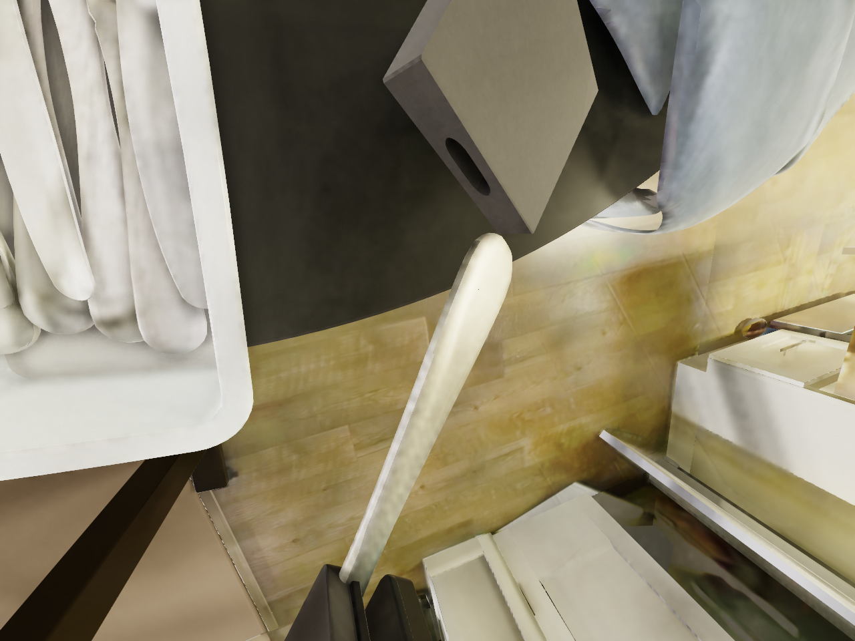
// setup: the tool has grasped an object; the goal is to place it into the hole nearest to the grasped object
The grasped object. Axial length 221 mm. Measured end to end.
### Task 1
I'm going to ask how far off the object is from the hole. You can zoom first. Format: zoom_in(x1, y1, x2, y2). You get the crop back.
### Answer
zoom_in(280, 30, 730, 480)
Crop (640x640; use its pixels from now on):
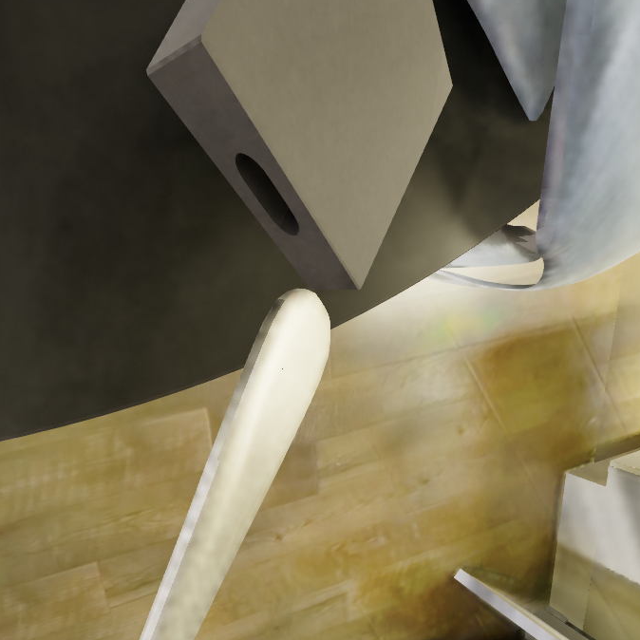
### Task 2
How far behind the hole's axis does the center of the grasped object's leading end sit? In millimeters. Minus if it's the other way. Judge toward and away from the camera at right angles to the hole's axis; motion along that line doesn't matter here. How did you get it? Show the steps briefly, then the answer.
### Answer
Leading end at (317, 300), hole at (269, 198)
Gap along the axis ≈ 13.9 mm
Pushed straight in, it lands at (344, 240)
Its miss has a component of 5.9 px away from the viewer
Scale that way ≈ 3.14 px/mm
Offset = 5.9 / 3.14 = 1.9 mm
Answer: 1.9
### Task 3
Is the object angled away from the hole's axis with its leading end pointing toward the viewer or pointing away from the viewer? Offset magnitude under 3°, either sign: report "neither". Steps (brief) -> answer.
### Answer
If it were straight, the object would be seen about 64° from end-on
It's seen about 58° from end-on
Its rear end leans 64 - 58 = 6° toward the viewer, so its leading end points away from the viewer
Answer: away
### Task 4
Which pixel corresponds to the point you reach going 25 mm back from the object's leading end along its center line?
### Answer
(268, 410)
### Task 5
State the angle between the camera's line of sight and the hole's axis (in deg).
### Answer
56°
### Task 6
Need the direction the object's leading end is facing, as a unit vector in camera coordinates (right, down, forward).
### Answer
[0.42, -0.88, 0.22]
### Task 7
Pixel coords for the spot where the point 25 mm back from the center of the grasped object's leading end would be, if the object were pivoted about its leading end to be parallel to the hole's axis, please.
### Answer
(264, 412)
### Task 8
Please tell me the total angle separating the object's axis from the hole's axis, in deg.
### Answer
6°
